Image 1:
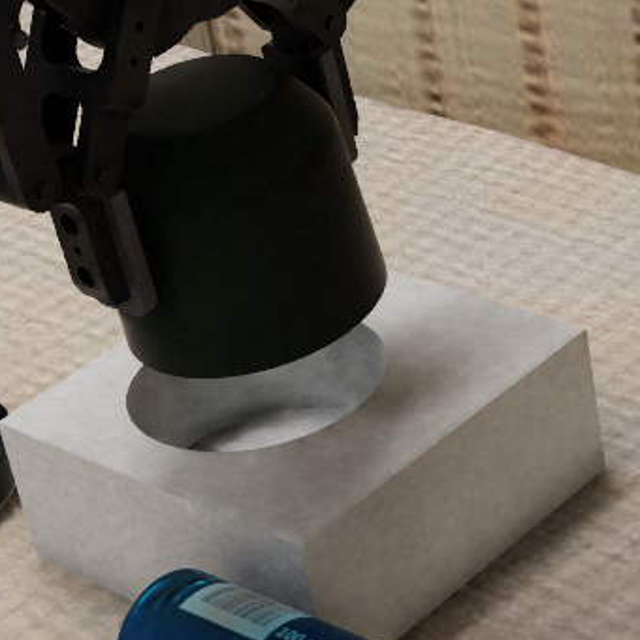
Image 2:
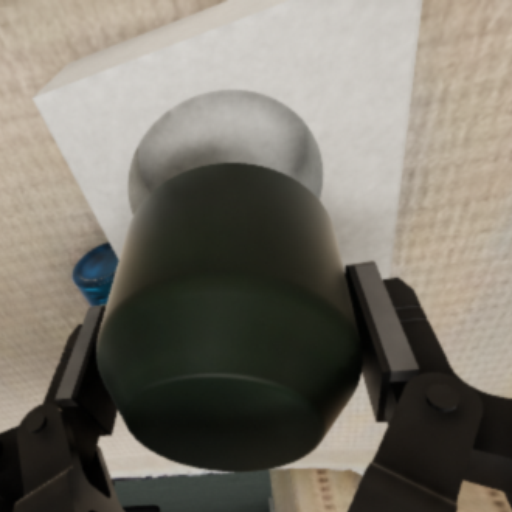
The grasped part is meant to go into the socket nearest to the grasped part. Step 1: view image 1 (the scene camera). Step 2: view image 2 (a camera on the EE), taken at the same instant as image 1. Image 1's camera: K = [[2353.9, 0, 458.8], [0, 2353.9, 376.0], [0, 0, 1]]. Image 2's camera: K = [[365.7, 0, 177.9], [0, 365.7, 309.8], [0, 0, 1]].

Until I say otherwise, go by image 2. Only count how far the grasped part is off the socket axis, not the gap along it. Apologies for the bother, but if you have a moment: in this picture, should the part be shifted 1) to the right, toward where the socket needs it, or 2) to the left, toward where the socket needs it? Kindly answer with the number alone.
1
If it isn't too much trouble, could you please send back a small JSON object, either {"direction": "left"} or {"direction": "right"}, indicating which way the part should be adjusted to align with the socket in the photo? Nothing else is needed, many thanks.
{"direction": "right"}
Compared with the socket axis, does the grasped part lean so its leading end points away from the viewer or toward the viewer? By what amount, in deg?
Away, 1°
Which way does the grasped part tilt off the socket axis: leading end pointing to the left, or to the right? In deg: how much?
Right, 4°
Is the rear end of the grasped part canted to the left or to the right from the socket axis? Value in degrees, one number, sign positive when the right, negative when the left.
-4
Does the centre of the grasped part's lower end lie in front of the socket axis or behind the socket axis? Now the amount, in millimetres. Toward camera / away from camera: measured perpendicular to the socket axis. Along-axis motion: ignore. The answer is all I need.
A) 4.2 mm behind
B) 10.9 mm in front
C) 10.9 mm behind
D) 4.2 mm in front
C
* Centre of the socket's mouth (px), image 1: [256, 377]
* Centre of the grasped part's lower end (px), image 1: [256, 301]
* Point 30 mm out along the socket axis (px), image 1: [236, 288]
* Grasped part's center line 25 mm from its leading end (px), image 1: [232, 225]
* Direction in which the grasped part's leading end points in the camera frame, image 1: [0.21, 0.82, 0.54]
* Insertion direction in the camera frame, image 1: [0.15, 0.84, 0.52]
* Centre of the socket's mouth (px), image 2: [223, 197]
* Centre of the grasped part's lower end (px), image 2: [226, 264]
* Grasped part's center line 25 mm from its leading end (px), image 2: [224, 312]
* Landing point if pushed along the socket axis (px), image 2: [222, 221]
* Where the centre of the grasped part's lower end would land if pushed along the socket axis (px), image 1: [276, 390]
